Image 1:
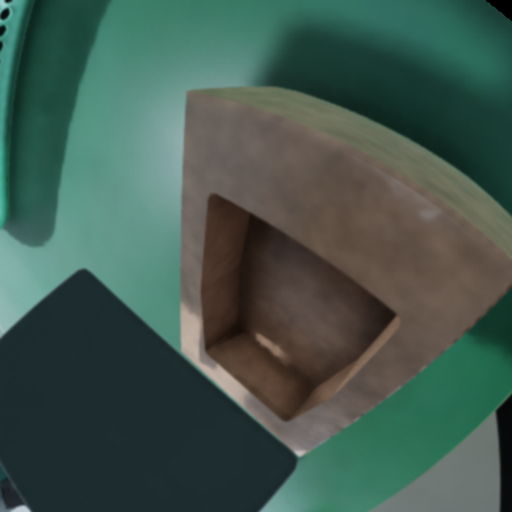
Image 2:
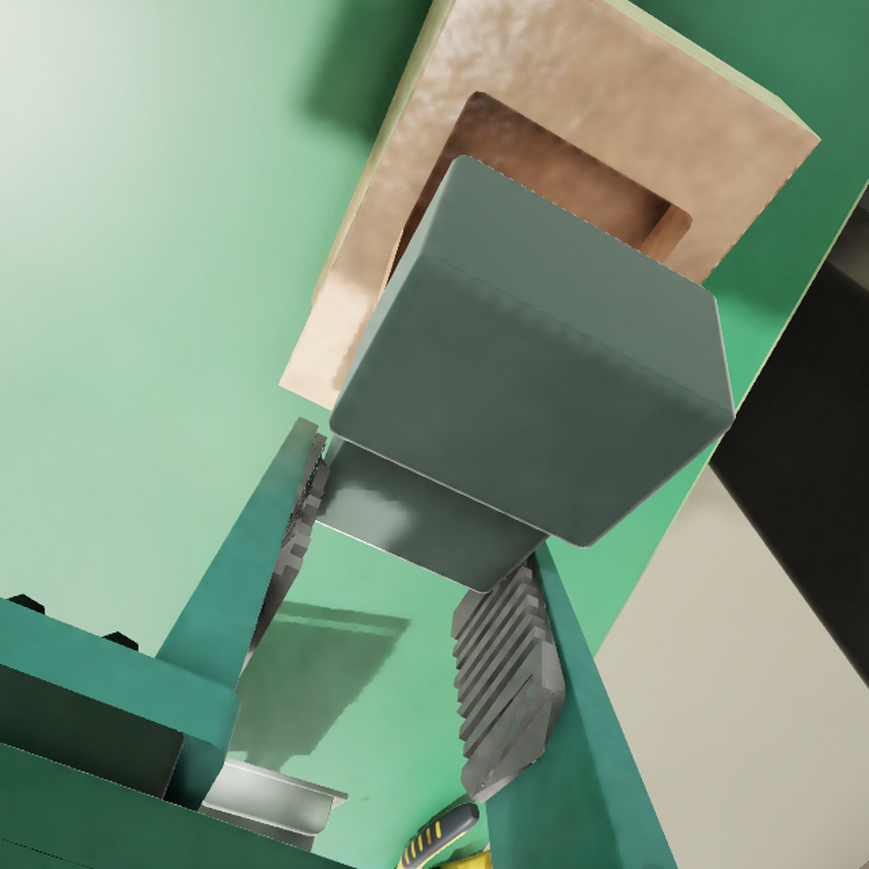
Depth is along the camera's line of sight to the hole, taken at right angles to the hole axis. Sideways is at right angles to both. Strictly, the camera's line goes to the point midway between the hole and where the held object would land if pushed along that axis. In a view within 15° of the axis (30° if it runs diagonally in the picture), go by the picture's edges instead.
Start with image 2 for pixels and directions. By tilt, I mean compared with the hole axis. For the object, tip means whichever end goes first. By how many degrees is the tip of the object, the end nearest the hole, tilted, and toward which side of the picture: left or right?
2° to the right
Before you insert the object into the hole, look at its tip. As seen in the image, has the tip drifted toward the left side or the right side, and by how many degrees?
The right side, 2 degrees
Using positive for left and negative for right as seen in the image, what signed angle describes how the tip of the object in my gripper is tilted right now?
-2°
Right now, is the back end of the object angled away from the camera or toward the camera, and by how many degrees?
Away from the camera, 7 degrees
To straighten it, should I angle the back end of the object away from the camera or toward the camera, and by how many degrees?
Toward the camera, 7 degrees
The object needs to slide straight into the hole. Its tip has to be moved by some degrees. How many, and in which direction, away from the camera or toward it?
7 degrees, away from the camera.
